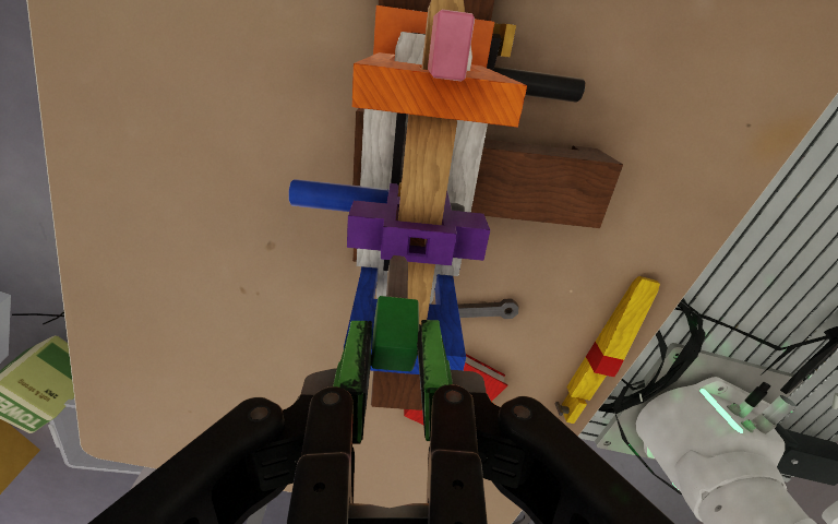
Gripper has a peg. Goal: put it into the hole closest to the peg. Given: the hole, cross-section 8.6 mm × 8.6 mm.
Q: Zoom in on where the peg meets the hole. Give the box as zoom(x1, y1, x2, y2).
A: zoom(320, 210, 450, 340)
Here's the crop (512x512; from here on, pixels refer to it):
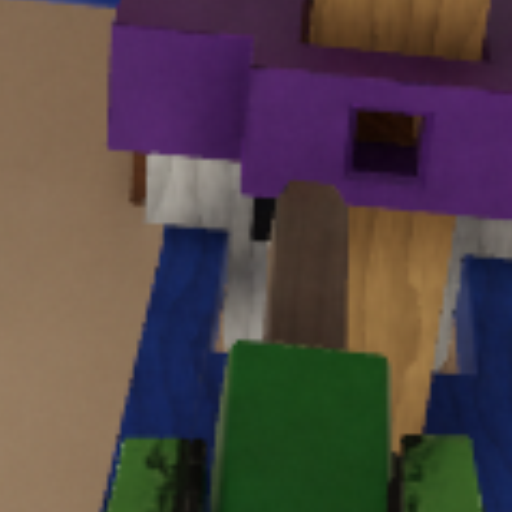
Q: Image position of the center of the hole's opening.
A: [388, 146]
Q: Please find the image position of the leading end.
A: [309, 196]
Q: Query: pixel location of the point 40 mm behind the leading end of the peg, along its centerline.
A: [298, 486]
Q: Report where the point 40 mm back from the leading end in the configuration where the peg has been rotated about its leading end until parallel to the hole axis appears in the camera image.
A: [293, 405]
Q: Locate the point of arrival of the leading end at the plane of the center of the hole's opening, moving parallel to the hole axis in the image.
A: [314, 123]
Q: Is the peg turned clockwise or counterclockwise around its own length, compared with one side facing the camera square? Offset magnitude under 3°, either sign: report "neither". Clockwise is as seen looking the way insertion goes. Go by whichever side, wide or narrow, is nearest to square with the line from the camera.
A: clockwise
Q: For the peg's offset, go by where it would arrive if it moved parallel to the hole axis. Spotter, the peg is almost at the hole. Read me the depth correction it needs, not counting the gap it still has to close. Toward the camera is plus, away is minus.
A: -2.8 mm
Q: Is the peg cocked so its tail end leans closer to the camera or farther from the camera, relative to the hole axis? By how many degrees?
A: farther, 15°
